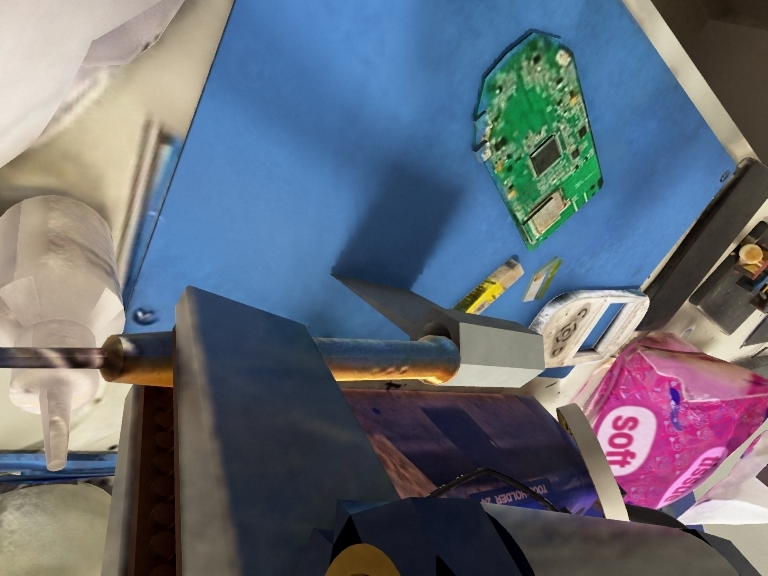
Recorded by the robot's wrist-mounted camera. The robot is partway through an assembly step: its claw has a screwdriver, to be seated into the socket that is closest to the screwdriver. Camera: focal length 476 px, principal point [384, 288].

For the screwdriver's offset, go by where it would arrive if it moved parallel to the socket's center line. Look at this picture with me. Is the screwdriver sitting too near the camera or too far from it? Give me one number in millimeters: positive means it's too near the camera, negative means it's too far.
+5.7 mm

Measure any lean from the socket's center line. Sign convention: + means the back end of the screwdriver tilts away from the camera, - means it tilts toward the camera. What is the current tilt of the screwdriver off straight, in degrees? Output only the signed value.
-14

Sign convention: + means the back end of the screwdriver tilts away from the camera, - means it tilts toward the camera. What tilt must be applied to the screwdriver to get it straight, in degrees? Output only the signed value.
+14

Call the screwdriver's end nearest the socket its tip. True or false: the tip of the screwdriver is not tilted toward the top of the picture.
False

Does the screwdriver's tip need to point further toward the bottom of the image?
Yes

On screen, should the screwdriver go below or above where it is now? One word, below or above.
above

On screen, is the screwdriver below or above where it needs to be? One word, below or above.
below

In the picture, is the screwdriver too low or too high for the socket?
It's too low in the picture.
